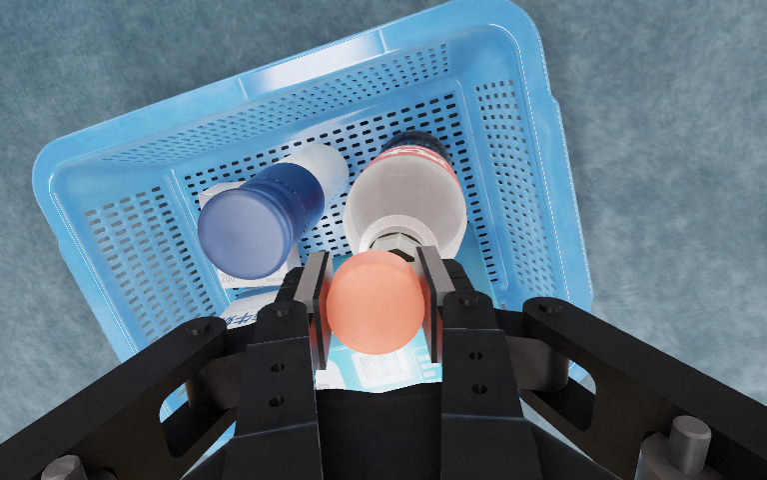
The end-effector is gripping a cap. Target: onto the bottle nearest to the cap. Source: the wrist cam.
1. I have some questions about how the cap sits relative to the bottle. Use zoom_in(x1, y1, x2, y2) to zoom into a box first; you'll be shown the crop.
zoom_in(300, 210, 480, 390)
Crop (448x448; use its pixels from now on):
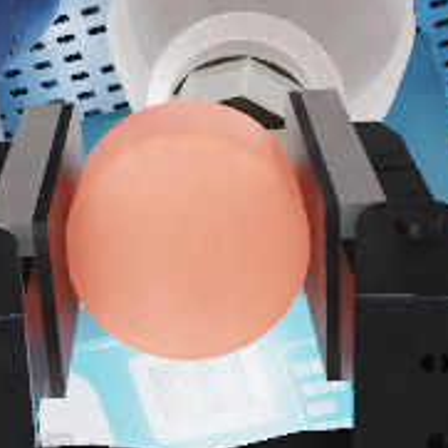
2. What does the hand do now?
Tilt the cap's rear end 5° left and 7° to the far side, pivoting on its leading end. Shift the cap 4.9 mm right. Then slide it straight on.
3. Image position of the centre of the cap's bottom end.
(188, 203)
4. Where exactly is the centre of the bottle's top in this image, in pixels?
(233, 164)
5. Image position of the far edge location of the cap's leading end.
(167, 303)
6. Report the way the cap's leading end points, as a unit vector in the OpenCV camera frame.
[-0.01, -0.24, 0.97]
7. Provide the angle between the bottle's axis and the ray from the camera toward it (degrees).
24
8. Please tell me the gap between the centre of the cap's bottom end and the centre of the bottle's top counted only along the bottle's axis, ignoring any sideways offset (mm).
14.4
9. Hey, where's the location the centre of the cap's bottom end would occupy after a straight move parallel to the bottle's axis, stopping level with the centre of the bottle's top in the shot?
(199, 159)
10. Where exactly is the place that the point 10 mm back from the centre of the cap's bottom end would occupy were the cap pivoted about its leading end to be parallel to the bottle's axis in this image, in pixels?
(179, 238)
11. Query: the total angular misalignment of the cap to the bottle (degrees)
8
